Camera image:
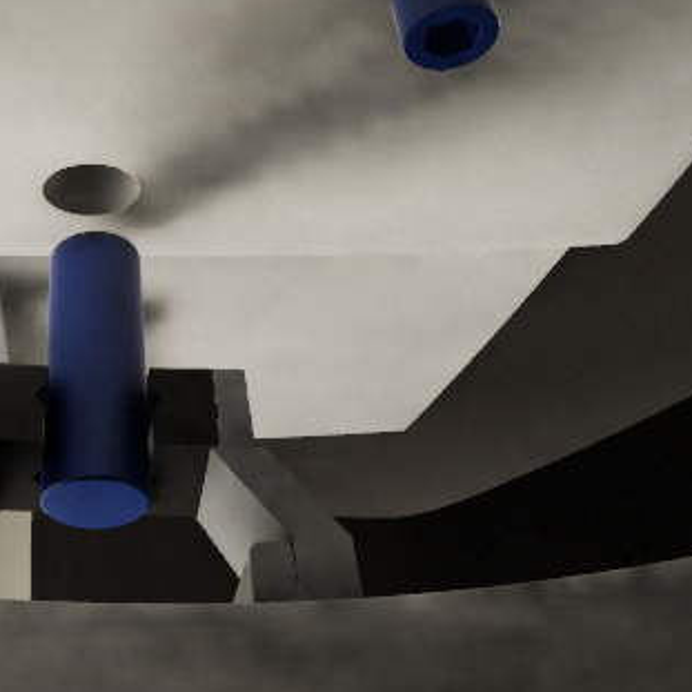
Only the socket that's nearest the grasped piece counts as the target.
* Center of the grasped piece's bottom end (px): (95, 260)
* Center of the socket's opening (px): (91, 191)
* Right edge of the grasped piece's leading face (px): (140, 260)
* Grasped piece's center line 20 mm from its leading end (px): (95, 348)
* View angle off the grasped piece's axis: 47 deg
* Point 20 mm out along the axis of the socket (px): (91, 293)
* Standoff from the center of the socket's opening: 0.0084 m
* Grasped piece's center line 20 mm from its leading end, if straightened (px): (95, 363)
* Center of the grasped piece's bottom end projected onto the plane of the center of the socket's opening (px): (95, 220)
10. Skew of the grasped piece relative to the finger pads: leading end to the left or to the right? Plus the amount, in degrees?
Left, 1 deg
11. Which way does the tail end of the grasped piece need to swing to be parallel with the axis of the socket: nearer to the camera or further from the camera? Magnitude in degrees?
Further, 15 deg
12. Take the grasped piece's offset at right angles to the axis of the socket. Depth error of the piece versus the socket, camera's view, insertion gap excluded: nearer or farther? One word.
farther
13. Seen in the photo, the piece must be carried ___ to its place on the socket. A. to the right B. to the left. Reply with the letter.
B
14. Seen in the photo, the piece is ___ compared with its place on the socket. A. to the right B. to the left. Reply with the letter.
A
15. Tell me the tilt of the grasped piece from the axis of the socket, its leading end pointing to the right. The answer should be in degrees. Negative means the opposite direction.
0
